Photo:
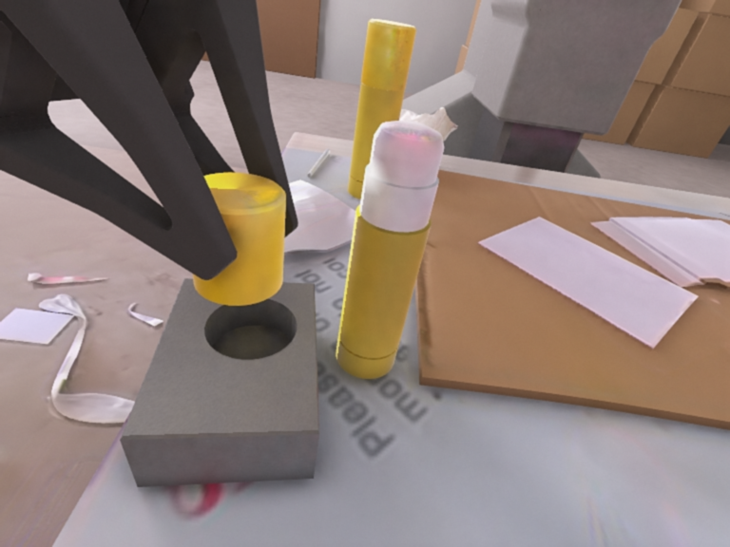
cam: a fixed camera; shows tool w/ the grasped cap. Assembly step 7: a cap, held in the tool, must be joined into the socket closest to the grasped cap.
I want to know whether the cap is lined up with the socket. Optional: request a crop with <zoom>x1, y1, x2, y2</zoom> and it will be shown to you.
<zoom>70, 50, 400, 380</zoom>
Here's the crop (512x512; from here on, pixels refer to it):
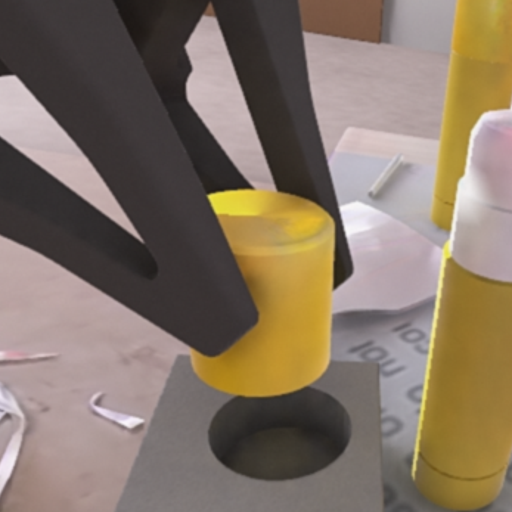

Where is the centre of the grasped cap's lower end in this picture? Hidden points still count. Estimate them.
[262, 354]

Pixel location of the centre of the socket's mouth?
[282, 427]

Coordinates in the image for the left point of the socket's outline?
[208, 433]

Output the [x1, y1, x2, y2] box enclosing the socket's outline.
[208, 383, 351, 480]

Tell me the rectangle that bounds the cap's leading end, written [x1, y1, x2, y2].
[191, 319, 329, 396]

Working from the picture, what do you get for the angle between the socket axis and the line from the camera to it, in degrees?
46 deg

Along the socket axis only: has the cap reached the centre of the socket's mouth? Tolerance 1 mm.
No

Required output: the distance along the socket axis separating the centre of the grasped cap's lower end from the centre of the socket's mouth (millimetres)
25.1 mm

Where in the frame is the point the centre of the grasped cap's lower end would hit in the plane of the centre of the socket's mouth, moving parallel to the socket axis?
[267, 446]

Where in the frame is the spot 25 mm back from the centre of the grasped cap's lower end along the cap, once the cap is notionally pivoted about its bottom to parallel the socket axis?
[257, 239]

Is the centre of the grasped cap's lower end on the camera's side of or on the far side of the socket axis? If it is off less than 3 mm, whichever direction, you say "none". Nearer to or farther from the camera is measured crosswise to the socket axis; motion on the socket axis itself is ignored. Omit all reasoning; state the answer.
Camera's side

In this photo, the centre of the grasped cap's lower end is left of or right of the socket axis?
Left

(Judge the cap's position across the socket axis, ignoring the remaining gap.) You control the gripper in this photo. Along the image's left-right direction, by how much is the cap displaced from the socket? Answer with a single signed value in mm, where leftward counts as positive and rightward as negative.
+3.3 mm
